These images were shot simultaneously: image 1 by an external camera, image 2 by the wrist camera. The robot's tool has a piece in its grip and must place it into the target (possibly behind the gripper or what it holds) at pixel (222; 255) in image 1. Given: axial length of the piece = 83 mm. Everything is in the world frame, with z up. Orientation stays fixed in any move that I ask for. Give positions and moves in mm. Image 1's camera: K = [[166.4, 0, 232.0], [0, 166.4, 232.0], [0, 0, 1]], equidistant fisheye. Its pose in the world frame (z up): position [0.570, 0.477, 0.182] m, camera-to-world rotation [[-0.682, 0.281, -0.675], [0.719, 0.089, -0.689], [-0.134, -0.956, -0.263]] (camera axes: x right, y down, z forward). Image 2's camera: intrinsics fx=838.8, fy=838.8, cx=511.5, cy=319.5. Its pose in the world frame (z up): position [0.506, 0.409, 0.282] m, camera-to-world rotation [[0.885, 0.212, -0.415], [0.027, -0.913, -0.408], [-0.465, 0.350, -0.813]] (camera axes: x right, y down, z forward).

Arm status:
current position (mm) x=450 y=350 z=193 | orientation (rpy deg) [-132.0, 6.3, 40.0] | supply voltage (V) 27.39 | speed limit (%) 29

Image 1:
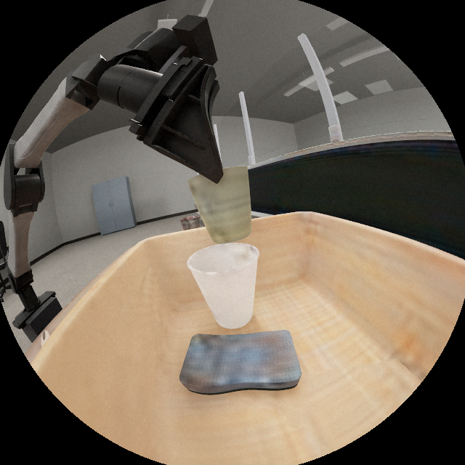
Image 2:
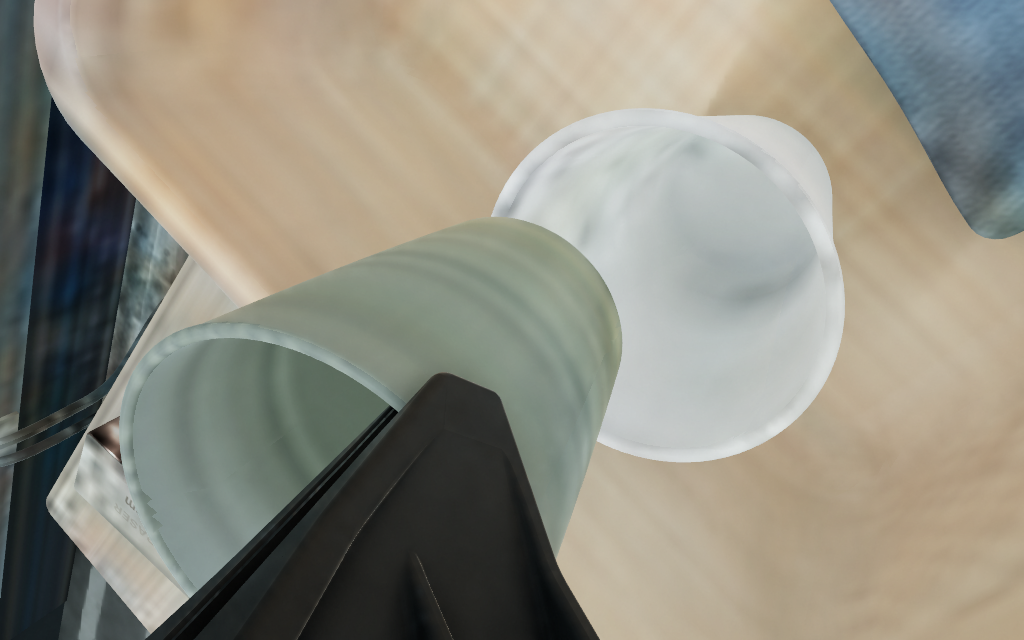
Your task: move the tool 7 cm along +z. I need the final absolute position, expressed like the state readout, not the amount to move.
x=450 y=350 z=263
